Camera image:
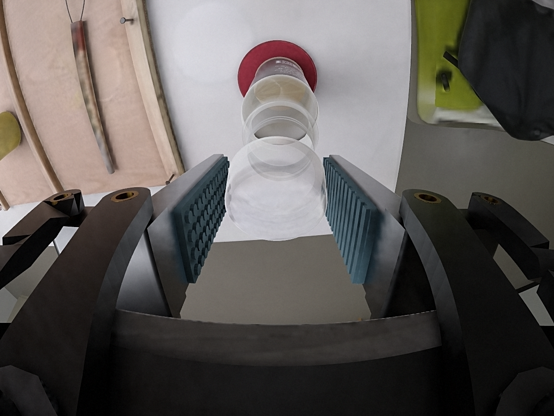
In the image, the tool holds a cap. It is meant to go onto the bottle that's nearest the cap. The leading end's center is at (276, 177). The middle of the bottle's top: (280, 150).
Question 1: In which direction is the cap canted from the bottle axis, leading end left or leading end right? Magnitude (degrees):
0 degrees

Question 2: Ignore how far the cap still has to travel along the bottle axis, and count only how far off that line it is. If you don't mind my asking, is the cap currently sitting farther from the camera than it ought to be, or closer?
farther

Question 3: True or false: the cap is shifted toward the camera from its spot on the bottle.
False
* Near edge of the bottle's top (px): (280, 118)
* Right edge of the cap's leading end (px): (324, 178)
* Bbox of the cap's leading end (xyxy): [228, 134, 324, 212]
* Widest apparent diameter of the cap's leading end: 96 px
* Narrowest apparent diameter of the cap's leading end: 77 px
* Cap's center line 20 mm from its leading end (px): (275, 208)
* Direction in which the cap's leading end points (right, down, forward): [0.01, -0.68, 0.73]
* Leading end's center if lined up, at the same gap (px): (280, 169)
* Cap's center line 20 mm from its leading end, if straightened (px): (276, 206)
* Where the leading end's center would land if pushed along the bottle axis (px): (276, 158)
